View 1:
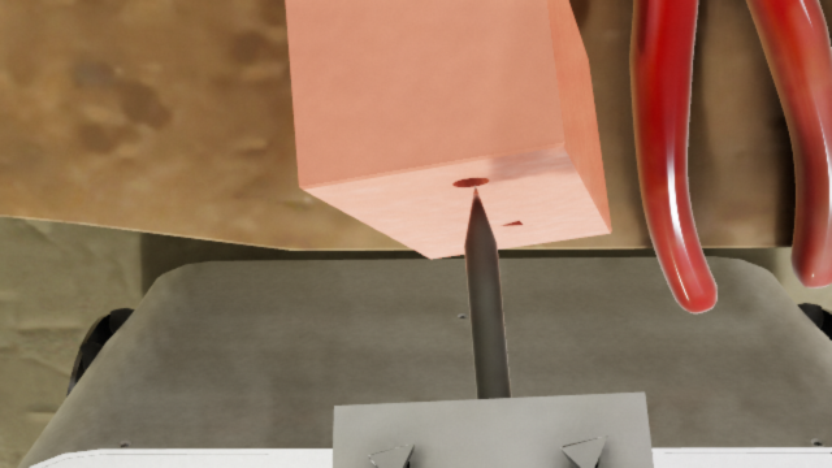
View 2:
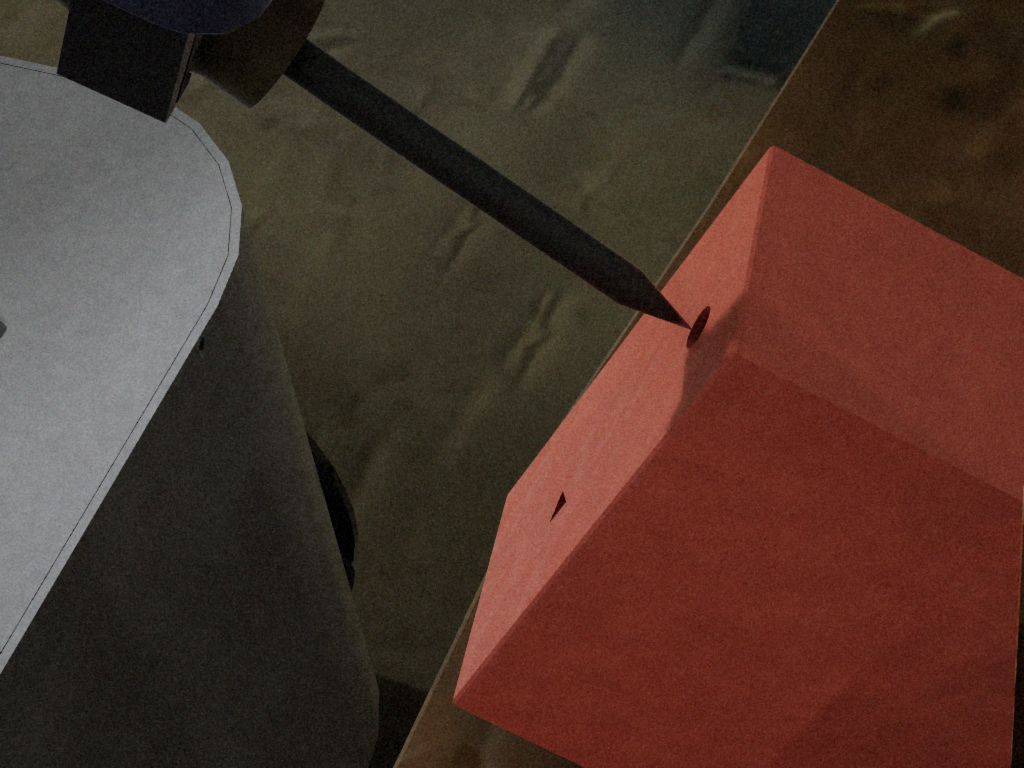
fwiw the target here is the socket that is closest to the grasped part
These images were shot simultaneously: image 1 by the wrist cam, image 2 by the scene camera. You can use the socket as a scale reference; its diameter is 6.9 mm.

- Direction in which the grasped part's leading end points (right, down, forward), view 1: [-0.07, -0.93, 0.35]
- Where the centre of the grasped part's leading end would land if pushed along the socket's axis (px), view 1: (474, 182)
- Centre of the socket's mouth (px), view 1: (471, 182)
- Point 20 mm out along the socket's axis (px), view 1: (482, 288)
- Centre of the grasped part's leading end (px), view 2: (693, 330)
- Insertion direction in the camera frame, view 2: [0.88, 0.44, 0.18]
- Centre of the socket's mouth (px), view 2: (698, 327)
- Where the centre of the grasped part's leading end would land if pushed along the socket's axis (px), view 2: (696, 332)
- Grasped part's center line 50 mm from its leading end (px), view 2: (413, 139)
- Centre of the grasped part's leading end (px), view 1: (475, 184)
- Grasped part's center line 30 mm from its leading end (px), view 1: (489, 341)
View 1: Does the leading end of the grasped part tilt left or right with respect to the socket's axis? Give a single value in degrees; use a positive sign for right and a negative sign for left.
1
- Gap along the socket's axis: 0 mm
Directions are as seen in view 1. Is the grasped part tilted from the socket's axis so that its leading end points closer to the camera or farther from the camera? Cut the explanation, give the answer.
Farther
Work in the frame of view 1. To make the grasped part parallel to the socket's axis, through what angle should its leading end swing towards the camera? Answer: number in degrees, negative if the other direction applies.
9
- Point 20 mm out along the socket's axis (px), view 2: (577, 264)
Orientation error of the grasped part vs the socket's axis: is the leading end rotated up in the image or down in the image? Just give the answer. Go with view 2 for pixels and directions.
Down
